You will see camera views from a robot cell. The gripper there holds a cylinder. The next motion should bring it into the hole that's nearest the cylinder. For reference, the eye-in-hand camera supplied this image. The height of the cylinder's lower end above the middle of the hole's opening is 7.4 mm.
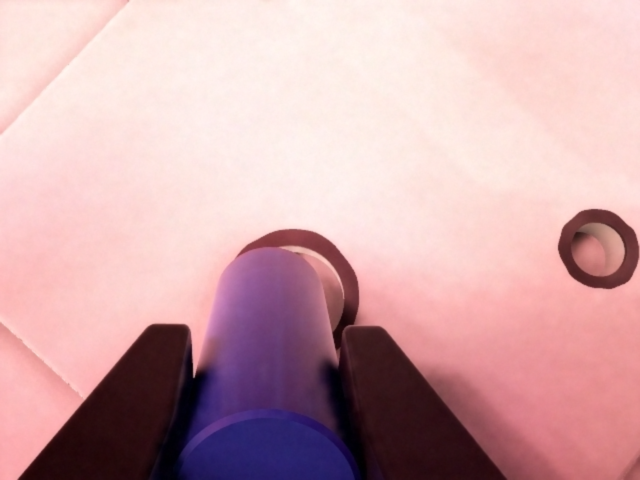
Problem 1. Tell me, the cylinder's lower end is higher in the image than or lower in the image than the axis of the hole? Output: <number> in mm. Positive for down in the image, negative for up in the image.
0.6
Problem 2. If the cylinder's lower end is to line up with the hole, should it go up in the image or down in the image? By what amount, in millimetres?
up, 0.6 mm
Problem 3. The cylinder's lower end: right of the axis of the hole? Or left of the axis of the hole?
left
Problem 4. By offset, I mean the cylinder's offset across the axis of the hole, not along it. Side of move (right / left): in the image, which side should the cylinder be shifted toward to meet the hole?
Right
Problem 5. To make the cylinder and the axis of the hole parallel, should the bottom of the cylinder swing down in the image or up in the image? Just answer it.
down
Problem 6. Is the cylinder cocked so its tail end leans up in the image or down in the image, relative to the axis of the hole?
down
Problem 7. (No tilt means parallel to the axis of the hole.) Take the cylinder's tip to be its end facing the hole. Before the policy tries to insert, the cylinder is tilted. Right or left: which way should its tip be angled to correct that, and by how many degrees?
Right, 4 degrees
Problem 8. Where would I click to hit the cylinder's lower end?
[269, 298]
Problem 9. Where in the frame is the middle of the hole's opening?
[290, 298]
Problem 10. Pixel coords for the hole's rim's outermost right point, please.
[344, 298]
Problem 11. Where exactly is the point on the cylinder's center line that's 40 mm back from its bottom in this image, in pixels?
[266, 438]
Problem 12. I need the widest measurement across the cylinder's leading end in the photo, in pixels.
109 px
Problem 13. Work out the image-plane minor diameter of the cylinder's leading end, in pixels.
102 px
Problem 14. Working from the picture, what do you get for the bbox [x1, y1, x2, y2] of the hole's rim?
[236, 246, 344, 352]
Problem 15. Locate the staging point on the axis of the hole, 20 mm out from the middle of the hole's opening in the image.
[281, 285]
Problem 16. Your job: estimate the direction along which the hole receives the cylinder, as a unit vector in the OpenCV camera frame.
[0.02, 0.17, 0.99]
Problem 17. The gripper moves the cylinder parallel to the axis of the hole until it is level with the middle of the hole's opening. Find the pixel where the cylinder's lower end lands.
[273, 302]
